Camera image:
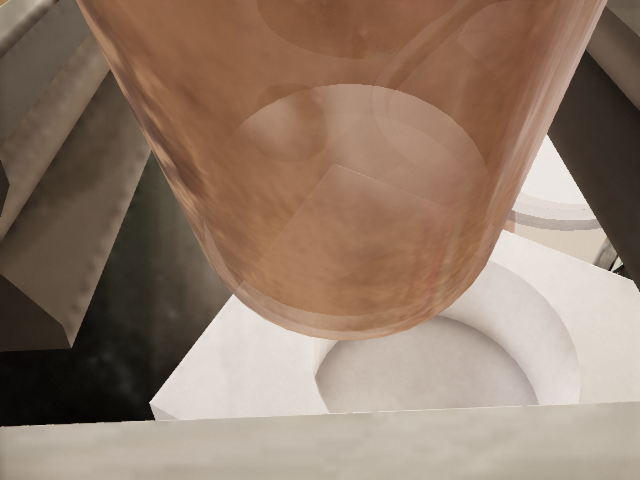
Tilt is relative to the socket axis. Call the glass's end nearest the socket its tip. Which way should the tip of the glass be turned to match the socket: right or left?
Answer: Left

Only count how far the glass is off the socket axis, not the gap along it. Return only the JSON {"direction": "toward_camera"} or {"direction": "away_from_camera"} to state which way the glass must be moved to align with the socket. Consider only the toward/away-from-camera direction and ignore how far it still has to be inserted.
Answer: {"direction": "toward_camera"}

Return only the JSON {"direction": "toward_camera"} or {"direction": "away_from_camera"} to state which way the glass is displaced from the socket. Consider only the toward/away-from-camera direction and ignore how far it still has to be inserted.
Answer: {"direction": "away_from_camera"}

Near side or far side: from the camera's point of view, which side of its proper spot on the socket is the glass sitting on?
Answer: Far side

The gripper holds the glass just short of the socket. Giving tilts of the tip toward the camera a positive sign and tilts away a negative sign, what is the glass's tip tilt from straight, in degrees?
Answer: -8°

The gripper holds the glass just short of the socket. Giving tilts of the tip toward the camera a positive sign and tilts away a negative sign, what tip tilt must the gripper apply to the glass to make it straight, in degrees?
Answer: +8°

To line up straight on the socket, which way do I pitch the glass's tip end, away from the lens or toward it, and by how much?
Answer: Toward the lens, 8°

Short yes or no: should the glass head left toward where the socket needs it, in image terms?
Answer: No
